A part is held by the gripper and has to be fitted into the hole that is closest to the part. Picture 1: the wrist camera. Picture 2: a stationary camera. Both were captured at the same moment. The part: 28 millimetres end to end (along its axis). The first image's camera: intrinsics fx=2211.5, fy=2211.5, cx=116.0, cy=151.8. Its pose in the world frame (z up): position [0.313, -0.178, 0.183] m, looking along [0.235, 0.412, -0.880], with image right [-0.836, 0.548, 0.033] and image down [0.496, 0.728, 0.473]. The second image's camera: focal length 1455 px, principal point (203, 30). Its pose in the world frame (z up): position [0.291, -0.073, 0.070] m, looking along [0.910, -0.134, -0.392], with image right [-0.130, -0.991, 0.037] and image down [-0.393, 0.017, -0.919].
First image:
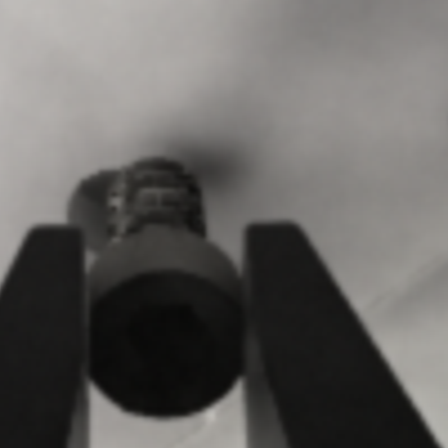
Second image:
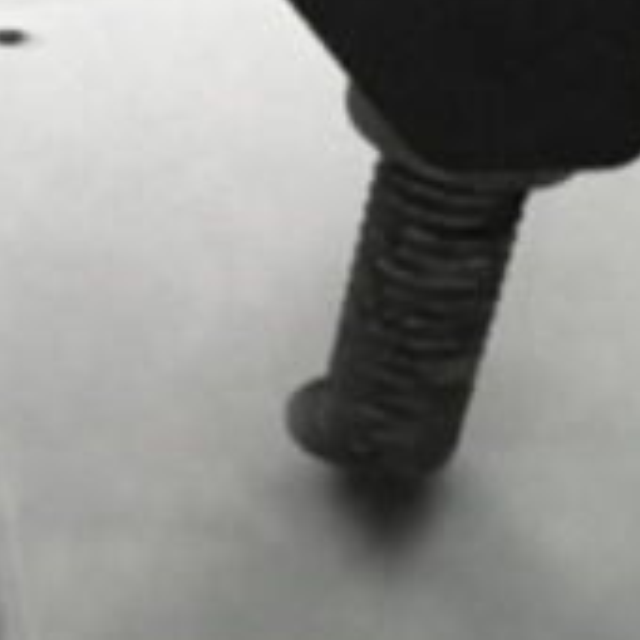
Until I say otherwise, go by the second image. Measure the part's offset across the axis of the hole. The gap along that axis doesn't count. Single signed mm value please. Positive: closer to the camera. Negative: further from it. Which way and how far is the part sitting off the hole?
3.5

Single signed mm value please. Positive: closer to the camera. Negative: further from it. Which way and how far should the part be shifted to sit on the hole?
-3.5

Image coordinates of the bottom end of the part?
(385, 433)

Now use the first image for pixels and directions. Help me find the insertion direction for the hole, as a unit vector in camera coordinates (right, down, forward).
[-0.03, -0.47, 0.88]

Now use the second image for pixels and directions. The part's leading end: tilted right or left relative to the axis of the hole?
left

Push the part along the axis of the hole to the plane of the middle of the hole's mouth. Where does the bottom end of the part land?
(382, 460)

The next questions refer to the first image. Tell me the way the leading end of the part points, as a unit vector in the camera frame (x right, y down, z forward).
[-0.02, -0.37, 0.93]

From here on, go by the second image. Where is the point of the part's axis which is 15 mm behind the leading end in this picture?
(441, 215)

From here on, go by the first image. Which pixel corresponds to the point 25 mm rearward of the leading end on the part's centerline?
(164, 326)

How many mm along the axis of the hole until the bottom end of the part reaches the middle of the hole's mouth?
2.0 mm

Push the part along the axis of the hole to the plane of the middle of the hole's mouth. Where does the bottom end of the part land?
(153, 187)

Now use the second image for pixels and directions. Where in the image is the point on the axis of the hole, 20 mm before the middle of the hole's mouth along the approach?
(387, 125)

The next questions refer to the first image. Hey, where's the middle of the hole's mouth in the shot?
(119, 213)

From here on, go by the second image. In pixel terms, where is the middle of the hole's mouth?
(358, 419)

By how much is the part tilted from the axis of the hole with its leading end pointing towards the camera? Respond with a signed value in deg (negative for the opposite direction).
-1

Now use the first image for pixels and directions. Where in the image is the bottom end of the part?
(154, 198)

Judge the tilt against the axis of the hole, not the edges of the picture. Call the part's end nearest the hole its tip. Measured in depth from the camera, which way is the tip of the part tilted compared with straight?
Away from the camera

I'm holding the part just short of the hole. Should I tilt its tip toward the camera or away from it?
Toward the camera.

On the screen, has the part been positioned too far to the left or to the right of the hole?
It has been positioned too far to the right.
